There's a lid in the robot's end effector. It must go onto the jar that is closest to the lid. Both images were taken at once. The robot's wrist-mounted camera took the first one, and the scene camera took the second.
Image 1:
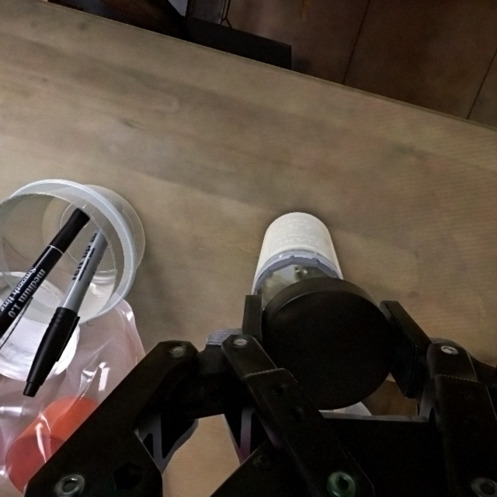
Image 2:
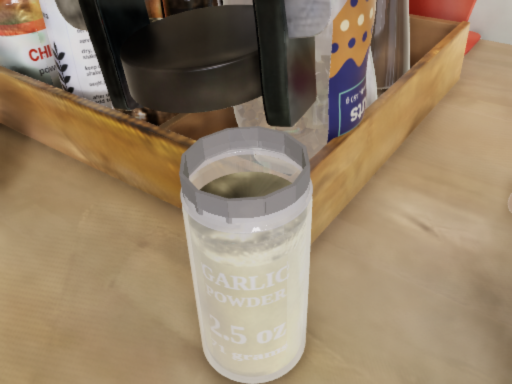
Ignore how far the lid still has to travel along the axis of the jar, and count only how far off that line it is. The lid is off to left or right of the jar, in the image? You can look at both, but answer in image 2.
Left
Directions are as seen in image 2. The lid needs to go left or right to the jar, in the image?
Right
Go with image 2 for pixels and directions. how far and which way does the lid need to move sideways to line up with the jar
7.9 mm right
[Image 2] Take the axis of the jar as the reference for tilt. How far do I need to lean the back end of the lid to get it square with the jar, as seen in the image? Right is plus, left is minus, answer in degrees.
4.2°
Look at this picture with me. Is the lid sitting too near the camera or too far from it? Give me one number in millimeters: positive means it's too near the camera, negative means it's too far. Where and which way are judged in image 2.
-1.6 mm
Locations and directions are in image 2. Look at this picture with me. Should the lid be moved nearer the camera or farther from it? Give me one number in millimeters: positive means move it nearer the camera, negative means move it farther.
+1.6 mm
